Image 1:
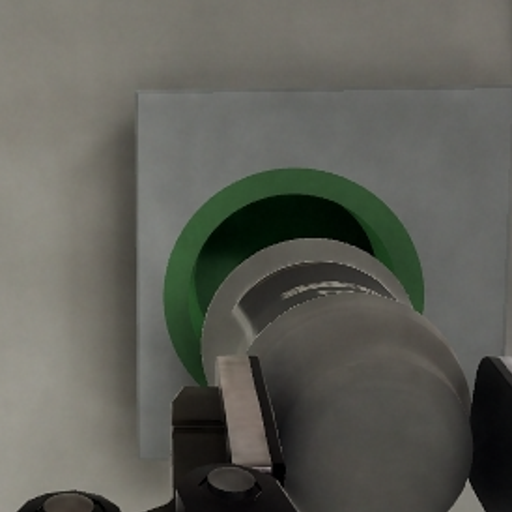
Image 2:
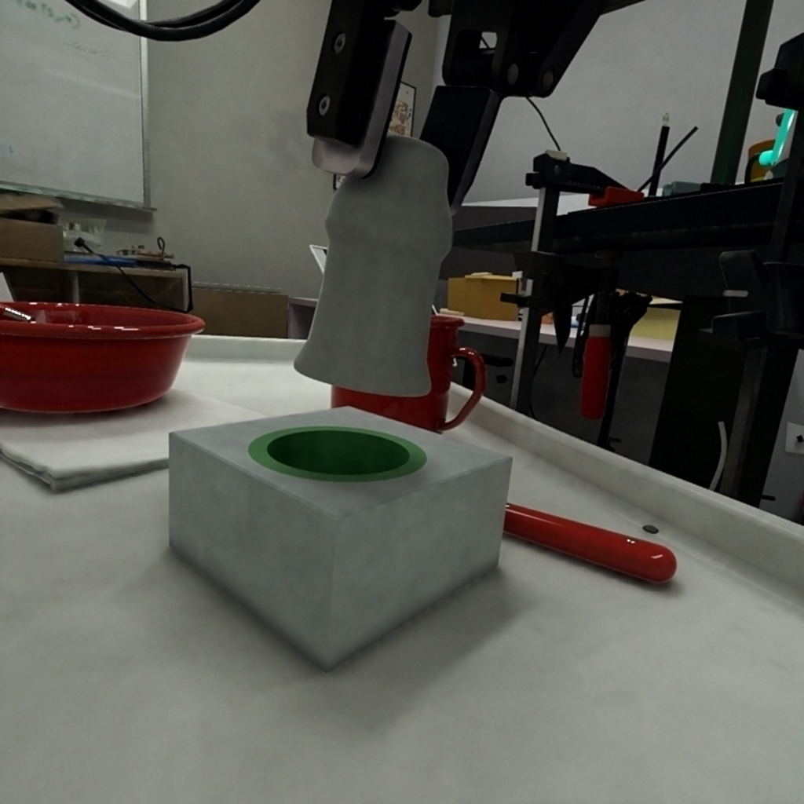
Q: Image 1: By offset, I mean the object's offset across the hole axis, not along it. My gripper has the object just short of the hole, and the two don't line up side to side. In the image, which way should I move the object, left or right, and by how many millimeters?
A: Left, 2.3 mm

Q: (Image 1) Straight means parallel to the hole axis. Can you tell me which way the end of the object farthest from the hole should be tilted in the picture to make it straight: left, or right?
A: Left

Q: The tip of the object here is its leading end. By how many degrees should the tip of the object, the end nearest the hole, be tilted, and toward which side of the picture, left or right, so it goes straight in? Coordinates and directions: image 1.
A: 5° to the right

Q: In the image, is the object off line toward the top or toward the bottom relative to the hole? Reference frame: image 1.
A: Toward the bottom

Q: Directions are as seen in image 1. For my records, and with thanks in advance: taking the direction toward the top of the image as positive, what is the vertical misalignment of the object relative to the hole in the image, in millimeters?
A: -6.1 mm

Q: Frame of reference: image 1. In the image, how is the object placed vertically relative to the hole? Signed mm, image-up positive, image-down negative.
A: -6.1 mm

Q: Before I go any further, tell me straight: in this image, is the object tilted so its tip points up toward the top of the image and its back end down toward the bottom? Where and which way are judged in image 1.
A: Yes
